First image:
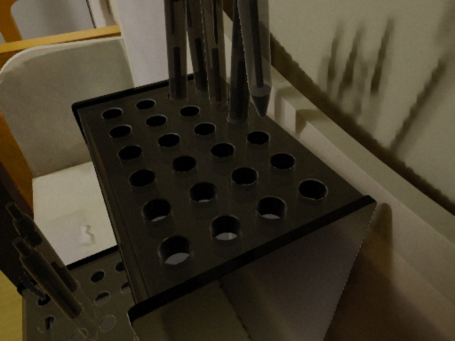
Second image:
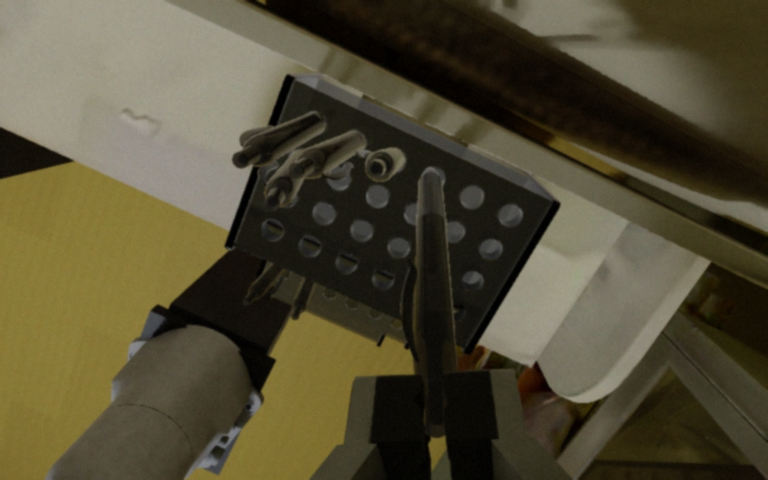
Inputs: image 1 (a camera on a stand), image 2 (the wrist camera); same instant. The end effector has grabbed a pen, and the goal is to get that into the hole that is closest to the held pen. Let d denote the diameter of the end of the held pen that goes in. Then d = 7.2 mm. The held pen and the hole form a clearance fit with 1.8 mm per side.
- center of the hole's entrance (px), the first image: (258, 137)
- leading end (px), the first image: (262, 116)
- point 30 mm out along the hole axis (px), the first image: (260, 78)
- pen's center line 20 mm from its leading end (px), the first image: (259, 80)
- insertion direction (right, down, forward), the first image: [0.03, 0.75, 0.66]
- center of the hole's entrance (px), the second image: (433, 179)
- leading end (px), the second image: (429, 170)
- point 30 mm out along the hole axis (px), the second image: (435, 193)
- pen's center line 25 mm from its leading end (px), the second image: (430, 192)
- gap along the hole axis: 8.3 mm
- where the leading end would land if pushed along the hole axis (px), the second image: (429, 167)
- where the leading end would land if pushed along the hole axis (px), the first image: (261, 130)
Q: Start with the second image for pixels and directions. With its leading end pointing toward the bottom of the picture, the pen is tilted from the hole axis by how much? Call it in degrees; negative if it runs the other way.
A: -11
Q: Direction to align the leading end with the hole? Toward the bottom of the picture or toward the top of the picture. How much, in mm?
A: 6.0 mm down
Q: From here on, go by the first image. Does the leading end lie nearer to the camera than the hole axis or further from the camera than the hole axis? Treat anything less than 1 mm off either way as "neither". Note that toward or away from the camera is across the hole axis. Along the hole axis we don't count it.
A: further
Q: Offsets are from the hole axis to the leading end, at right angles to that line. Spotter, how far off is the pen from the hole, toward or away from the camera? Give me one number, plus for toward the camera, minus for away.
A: -6.0 mm
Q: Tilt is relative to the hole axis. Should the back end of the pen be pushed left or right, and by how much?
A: Right, 6°
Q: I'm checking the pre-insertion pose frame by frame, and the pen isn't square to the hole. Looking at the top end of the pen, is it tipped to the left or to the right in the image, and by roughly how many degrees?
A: To the left, about 6°
